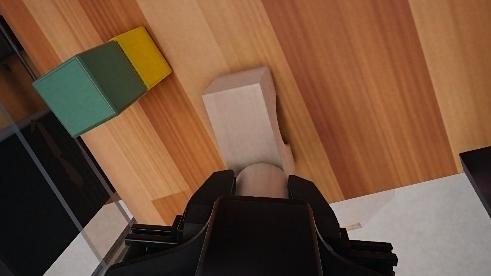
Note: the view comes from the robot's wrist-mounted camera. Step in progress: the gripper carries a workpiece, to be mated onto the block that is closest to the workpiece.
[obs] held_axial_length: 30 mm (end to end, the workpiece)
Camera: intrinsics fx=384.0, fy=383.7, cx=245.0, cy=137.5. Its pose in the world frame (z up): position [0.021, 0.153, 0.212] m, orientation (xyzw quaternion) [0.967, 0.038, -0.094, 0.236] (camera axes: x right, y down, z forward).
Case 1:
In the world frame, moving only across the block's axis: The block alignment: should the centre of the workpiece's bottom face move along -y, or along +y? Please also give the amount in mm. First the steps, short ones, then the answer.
Move right ≈ -13.5 mm, along [0.97, -0.24, 0.00]
Move to the far side ≈ -17.3 mm, along [-0.24, -0.97, 0.00]
y: -13.5 × -0.24 + -17.3 × -0.97 = 20.0 mm
Answer: +y, 20.0 mm
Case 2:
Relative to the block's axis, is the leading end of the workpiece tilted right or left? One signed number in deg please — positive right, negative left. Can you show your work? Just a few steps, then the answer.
Leading end at [262, 187]
10 mm back along its center line: [262, 198]
If it were straight, that would be at [259, 199]
The difference has a component of 2.3 px right
At about 2.1 px/mm, that's 2.3 / 2.1 = 1.1 mm
Its tail end leans asin(1.1 / 10) = 6° that way, so its leading end points left
Answer: -6
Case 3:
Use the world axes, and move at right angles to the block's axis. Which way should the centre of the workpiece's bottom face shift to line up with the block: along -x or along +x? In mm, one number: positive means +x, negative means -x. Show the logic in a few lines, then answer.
Move right ≈ -13.5 mm, along [0.97, -0.24, 0.00]
Move to the far side ≈ -17.3 mm, along [-0.24, -0.97, 0.00]
x: -13.5 × 0.97 + -17.3 × -0.24 = -8.9 mm
Answer: -8.9
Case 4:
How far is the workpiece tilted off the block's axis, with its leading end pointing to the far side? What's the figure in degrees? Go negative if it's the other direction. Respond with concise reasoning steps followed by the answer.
Leading end at [262, 187]
10 mm back along its center line: [262, 198]
If it were straight, that would be at [259, 199]
The difference has a component of 1.7 px to the near side
At about 1.69 px/mm, that's 1.7 / 1.69 = 1.0 mm
Its tail end leans asin(1.0 / 10) = 6° that way, so its leading end points to the far side
Answer: 6
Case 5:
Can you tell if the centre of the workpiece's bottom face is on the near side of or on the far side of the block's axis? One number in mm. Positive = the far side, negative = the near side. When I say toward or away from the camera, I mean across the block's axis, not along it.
17.3
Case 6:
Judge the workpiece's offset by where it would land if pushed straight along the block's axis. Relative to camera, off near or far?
Far
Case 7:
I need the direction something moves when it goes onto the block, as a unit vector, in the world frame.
[0.00, 0.00, -1.00]
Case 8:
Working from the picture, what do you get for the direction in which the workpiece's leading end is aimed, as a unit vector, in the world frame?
[-0.13, -0.07, -0.99]
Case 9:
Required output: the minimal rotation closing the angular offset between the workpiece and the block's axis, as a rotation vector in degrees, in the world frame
[4, -7, 0]
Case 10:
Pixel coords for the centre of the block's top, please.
[247, 147]
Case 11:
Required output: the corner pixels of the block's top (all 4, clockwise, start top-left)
[200, 95], [259, 82], [291, 195], [237, 201]
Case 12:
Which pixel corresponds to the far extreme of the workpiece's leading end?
[254, 210]
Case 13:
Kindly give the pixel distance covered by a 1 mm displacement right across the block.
2.0
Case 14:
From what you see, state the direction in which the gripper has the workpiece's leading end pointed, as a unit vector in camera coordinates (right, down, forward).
[0.07, -0.40, 0.92]
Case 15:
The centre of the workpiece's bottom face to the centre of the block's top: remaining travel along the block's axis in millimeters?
3.7 mm
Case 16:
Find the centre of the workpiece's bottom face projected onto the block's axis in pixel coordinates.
[246, 150]
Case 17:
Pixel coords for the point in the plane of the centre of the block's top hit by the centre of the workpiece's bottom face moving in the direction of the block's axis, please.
[263, 183]
